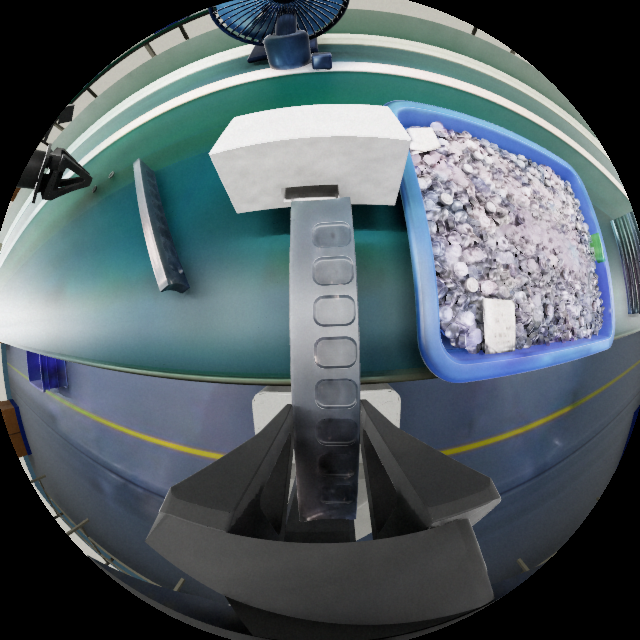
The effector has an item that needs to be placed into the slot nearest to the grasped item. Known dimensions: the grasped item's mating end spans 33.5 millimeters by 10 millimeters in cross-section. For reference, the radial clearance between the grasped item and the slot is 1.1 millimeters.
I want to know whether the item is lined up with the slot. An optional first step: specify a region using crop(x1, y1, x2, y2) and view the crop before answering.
crop(170, 120, 460, 410)
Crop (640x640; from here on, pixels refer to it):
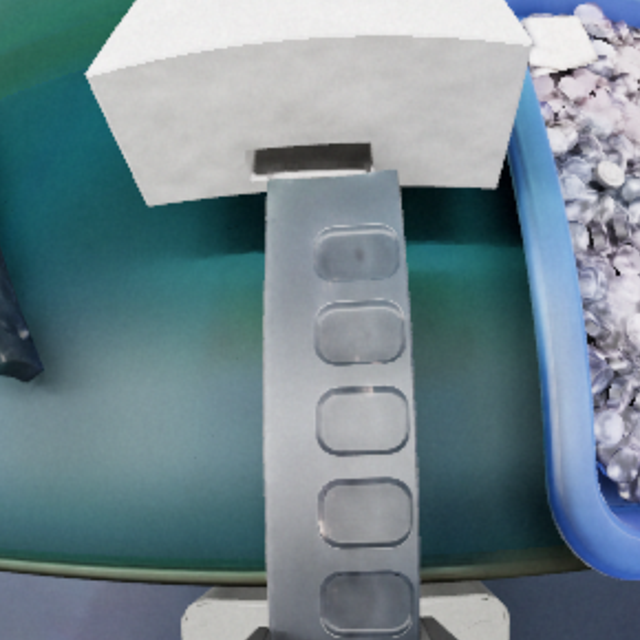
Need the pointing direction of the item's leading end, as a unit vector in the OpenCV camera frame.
[-0.02, -0.99, 0.10]
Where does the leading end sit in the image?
[333, 182]
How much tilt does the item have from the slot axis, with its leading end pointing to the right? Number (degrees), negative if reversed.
-1
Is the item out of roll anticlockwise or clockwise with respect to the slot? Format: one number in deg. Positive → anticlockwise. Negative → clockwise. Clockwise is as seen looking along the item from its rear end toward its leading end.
4
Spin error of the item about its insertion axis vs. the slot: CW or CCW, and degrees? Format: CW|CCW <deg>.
CCW 4
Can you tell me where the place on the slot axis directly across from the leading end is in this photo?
[309, 188]
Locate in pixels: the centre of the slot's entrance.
[309, 161]
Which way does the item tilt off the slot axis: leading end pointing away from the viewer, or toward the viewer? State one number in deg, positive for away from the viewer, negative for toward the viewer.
-13
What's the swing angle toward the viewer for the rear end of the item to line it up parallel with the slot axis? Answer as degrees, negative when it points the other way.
13
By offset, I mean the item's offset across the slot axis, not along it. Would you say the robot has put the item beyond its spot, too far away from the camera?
No
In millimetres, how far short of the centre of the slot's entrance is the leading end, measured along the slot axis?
11.9 mm
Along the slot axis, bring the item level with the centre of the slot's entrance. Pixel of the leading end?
[333, 154]
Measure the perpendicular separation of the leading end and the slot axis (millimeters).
6.9 mm
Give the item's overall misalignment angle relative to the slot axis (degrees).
13 degrees
